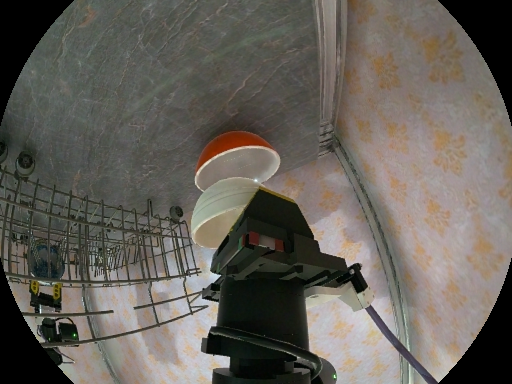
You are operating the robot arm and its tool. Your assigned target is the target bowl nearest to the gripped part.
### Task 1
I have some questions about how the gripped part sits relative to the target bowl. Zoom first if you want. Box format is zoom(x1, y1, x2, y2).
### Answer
zoom(130, 90, 320, 280)
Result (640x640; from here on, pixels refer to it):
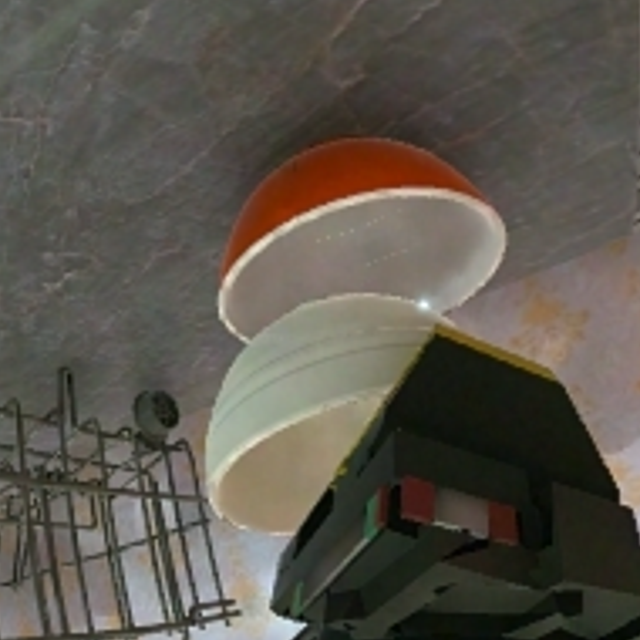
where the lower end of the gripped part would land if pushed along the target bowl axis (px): (325, 310)
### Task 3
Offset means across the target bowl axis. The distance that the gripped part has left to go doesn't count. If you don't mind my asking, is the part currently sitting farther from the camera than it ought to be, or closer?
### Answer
farther
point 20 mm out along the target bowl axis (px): (380, 331)
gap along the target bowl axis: 10.9 mm
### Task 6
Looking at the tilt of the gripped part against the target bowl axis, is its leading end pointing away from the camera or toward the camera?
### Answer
away
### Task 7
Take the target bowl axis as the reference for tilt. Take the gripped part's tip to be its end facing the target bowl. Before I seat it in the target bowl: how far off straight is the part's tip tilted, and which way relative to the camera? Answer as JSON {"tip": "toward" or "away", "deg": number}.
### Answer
{"tip": "away", "deg": 11}
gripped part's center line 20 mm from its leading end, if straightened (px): (344, 378)
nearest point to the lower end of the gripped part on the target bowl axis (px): (374, 310)
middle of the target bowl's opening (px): (367, 286)
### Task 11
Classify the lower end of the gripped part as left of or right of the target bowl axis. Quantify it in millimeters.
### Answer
18.7 mm left
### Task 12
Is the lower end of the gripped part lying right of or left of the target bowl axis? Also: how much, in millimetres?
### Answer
18.7 mm left
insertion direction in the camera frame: [-0.29, -0.89, 0.36]
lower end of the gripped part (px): (332, 333)
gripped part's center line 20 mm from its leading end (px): (343, 374)
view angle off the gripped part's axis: 55°
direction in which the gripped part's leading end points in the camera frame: [-0.29, -0.80, 0.53]
